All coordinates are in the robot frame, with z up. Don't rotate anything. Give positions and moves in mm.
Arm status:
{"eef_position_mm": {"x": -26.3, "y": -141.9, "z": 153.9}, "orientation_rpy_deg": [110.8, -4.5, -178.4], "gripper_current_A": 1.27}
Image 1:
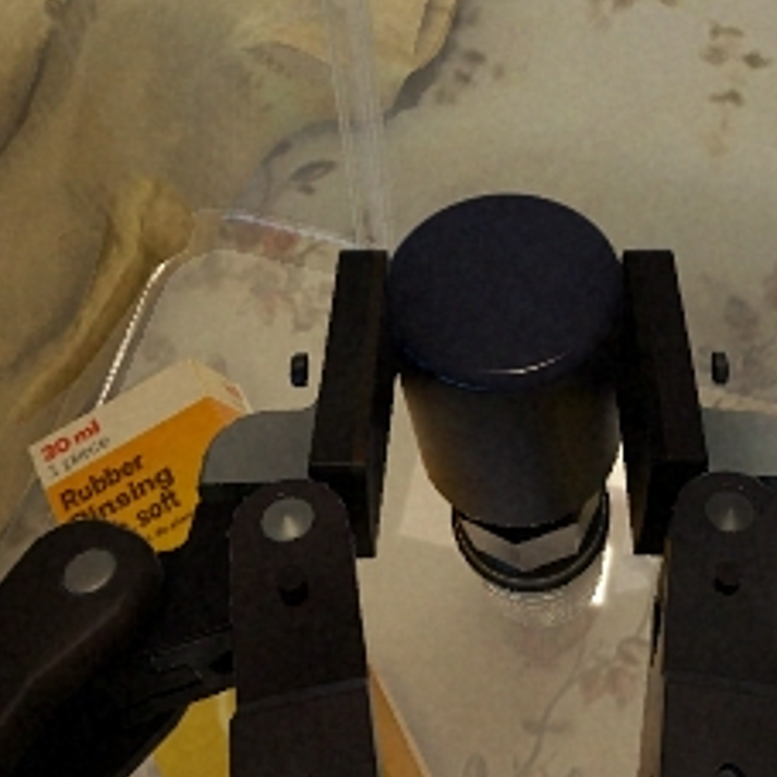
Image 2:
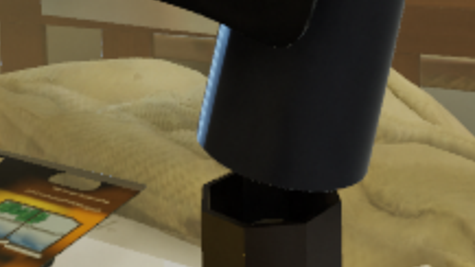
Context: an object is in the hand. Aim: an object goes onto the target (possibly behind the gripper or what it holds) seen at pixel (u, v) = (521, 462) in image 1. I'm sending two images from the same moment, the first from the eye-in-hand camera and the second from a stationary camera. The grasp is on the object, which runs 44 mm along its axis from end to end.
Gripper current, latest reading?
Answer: 1.27 A
